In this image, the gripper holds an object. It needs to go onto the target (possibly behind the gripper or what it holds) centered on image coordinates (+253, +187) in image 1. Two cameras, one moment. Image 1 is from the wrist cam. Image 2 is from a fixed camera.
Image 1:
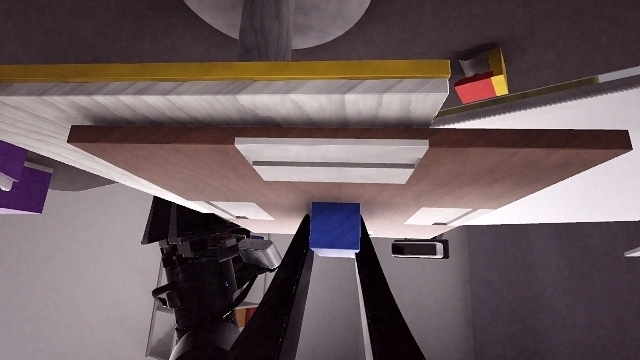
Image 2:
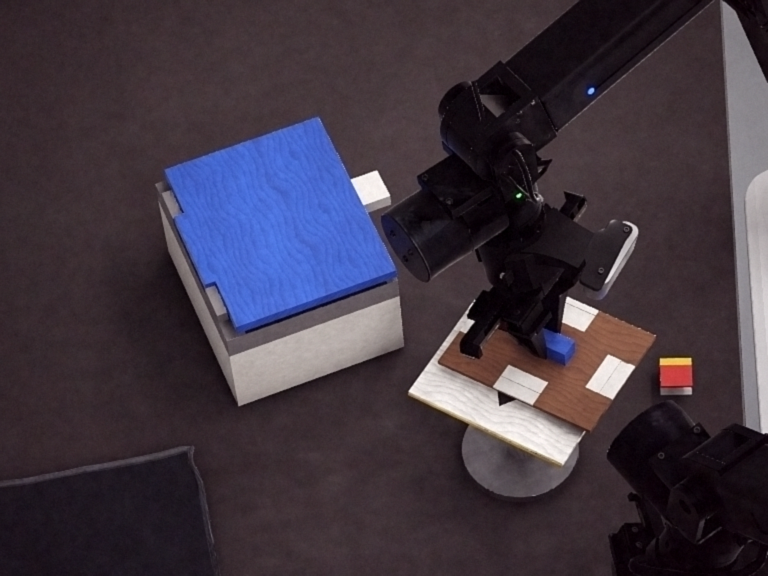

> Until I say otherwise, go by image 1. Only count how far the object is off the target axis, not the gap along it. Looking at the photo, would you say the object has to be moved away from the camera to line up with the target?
No
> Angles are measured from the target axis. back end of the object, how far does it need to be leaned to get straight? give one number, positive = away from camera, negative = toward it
+2°
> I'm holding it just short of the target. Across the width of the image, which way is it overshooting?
To the right.
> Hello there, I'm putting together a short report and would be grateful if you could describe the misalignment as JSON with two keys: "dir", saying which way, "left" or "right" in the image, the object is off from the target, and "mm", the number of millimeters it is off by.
{"dir": "right", "mm": 33.0}
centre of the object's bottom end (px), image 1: [337, 204]
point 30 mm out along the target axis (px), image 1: [246, 268]
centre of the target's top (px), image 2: [518, 379]
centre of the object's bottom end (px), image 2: [546, 351]
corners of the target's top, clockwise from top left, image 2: [475, 297], [628, 366], [562, 464], [407, 391]
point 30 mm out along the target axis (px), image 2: [517, 357]
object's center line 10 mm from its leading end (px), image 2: [546, 343]
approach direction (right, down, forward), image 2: [0.06, 0.60, 0.80]
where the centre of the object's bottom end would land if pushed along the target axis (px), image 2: [546, 354]
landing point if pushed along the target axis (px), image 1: [337, 194]
